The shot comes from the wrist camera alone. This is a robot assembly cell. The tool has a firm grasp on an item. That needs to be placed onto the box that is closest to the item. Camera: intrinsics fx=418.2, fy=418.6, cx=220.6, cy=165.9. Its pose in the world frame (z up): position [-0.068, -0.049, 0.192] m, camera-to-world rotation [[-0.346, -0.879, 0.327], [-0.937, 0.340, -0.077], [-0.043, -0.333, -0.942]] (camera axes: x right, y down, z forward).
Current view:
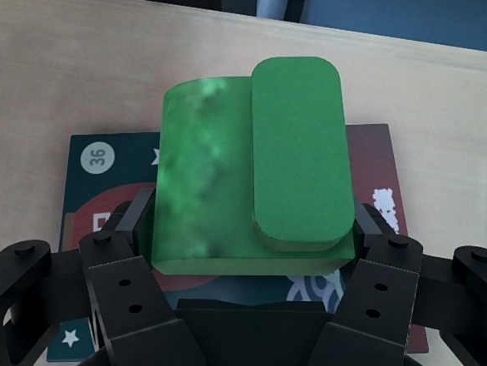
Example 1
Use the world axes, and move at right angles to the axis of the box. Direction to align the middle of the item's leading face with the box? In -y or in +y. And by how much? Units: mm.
+y, 10 mm
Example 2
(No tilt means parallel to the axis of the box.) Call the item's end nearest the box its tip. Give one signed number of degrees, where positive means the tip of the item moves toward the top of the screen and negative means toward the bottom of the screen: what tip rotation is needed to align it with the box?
2
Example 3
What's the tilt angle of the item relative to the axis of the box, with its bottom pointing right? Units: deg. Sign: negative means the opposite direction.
0
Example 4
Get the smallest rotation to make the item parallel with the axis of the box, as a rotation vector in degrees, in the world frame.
[-1, -2, 0]
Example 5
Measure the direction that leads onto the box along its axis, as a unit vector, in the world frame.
[0.00, 0.00, -1.00]
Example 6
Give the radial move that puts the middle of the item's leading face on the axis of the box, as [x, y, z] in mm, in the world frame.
[-9.8, 9.8, 0.0]
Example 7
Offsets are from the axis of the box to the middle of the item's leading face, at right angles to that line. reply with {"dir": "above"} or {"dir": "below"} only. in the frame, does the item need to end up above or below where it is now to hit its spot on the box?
{"dir": "below"}
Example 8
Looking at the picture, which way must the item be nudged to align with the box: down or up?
Down
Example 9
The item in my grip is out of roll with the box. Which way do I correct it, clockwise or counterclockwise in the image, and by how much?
Counterclockwise, by 2°.
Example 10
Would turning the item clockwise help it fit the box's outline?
No.
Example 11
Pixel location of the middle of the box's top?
x=230, y=232
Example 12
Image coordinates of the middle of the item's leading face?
x=244, y=195
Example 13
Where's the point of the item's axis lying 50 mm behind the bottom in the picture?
x=246, y=143
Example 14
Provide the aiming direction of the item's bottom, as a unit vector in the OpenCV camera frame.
[0.04, 0.37, 0.93]
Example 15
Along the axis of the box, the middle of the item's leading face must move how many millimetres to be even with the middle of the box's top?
Can't tell exactly when looking along the axis: probably 1 to 19 mm. A side view would settle it.
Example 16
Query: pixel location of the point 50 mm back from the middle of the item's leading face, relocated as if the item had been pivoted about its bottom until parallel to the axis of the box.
x=245, y=149
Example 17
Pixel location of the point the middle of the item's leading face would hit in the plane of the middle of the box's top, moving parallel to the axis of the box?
x=244, y=202
